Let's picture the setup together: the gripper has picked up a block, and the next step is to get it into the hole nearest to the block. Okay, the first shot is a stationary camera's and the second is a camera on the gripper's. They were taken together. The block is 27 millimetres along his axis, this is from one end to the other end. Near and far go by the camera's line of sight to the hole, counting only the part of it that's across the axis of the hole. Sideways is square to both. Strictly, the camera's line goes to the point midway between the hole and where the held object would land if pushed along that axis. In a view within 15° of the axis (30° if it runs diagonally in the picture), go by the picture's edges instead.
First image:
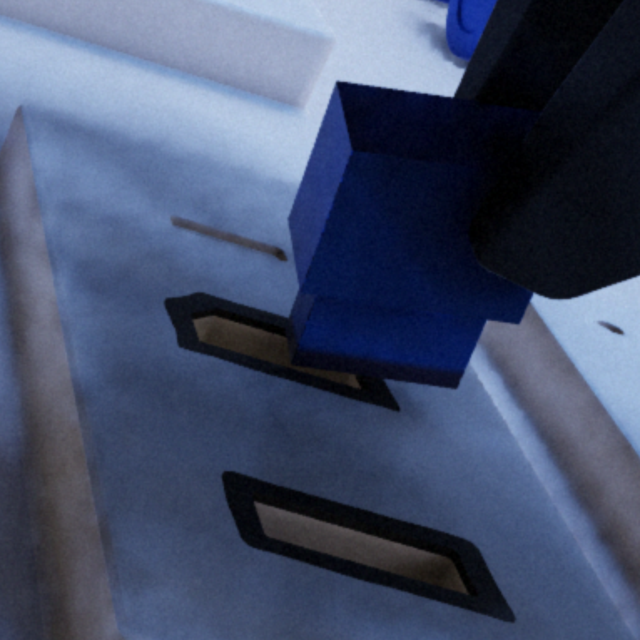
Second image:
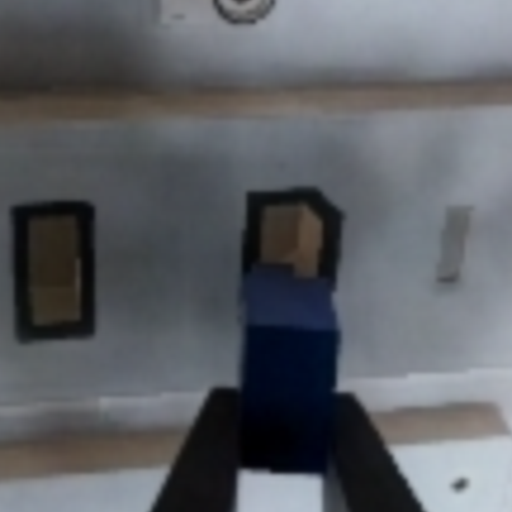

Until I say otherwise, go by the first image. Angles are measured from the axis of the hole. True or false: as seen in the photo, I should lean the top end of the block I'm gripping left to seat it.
False
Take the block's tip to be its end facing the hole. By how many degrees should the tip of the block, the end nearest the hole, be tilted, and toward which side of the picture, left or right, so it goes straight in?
4.5° to the left
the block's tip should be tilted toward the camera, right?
yes
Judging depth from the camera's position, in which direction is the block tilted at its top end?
Toward the camera's position
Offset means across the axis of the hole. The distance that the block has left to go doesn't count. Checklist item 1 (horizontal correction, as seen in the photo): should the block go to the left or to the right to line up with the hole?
Left
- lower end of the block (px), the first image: (368, 352)
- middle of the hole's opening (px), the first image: (276, 344)
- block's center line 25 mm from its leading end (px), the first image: (450, 146)
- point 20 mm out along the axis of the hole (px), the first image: (359, 170)
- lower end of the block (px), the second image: (278, 312)
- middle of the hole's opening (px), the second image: (290, 256)
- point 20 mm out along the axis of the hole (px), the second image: (329, 333)
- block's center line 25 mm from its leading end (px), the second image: (286, 395)
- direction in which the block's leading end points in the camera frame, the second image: [0.08, -0.23, 0.97]
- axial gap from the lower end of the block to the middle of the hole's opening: 3.0 mm
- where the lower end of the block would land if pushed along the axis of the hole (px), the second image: (273, 301)
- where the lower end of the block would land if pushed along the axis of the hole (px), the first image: (355, 376)
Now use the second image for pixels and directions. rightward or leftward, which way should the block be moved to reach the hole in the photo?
rightward
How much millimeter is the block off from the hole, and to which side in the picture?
5.6 mm to the left
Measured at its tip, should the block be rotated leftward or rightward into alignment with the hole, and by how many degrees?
Leftward, 7.1°
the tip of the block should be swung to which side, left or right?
left
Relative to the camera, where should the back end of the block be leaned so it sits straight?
Away from the camera
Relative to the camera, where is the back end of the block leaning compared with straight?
Toward the camera
